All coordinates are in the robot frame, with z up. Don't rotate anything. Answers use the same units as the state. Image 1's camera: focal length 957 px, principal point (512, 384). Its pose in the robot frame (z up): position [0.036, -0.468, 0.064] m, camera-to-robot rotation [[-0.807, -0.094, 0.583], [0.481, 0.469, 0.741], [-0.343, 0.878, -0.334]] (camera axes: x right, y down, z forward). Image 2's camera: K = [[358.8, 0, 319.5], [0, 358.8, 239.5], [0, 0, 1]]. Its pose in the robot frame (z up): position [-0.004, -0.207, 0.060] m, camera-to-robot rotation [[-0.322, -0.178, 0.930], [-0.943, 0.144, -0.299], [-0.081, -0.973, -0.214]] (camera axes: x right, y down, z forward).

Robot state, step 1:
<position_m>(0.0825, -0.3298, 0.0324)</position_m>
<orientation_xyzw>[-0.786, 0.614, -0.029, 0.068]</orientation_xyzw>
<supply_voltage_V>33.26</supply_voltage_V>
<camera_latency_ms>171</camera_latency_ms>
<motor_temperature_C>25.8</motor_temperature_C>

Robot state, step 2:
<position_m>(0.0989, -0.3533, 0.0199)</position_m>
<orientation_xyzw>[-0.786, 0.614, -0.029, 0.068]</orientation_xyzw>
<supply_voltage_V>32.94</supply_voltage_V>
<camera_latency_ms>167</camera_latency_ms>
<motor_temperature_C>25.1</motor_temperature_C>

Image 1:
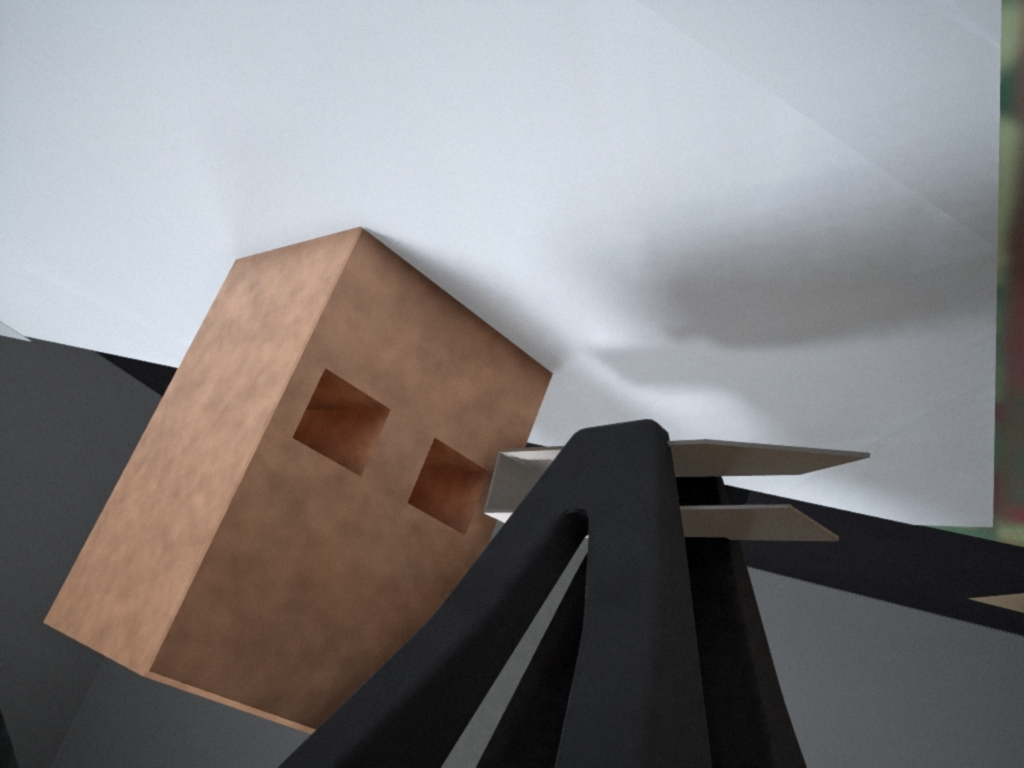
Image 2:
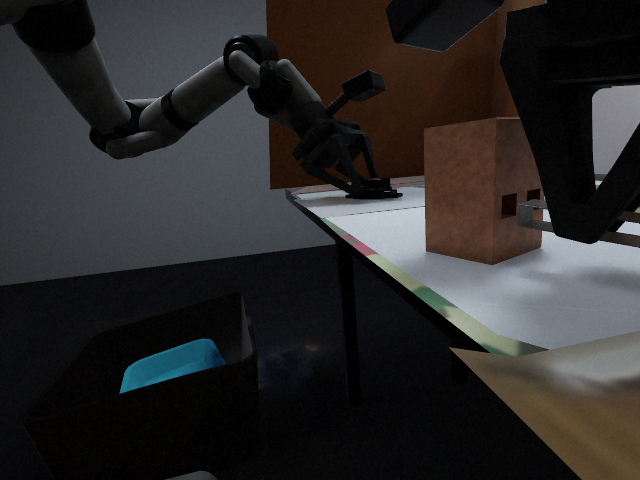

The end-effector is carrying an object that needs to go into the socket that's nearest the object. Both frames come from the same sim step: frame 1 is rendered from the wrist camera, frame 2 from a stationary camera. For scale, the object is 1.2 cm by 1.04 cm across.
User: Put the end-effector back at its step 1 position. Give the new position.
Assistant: (0.0825, -0.3298, 0.0324)
